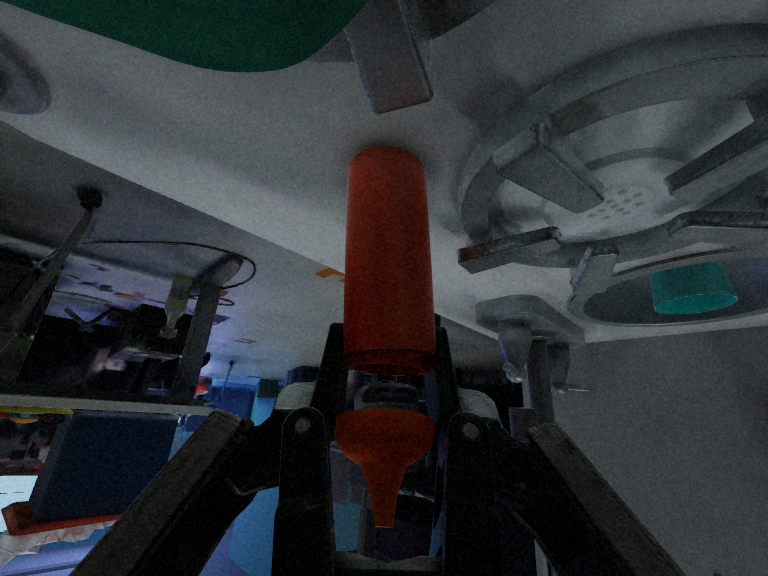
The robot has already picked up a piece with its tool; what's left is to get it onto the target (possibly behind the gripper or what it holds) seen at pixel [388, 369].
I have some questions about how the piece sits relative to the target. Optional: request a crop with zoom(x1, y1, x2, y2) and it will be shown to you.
zoom(260, 330, 500, 570)
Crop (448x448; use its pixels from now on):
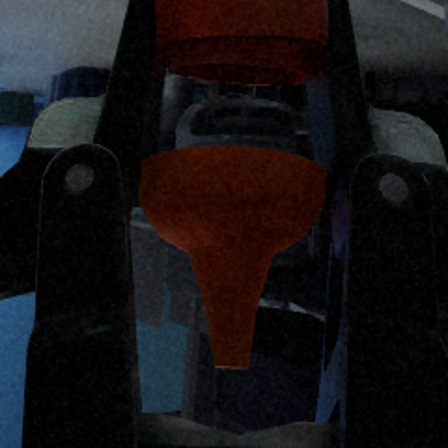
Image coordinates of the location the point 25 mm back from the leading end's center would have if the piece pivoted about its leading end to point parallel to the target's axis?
(222, 332)
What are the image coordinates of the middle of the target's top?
(240, 74)
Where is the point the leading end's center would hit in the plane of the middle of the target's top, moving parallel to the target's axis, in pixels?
(237, 74)
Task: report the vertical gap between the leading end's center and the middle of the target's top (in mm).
18.0 mm
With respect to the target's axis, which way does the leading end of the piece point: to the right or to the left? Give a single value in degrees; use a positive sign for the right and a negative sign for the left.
-1
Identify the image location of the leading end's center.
(231, 174)
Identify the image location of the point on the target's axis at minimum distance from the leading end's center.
(234, 174)
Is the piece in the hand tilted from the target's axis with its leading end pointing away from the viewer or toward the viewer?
away
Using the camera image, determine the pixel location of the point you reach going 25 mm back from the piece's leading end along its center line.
(224, 335)
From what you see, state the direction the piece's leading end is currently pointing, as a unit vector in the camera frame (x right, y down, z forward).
[0.05, -0.80, 0.60]
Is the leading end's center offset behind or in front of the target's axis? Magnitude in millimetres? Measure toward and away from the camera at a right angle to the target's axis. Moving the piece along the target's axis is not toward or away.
Hard to tell from this view: probably between 5.0 mm in front and 6.0 mm behind. I'd look again from closer, or from another side.
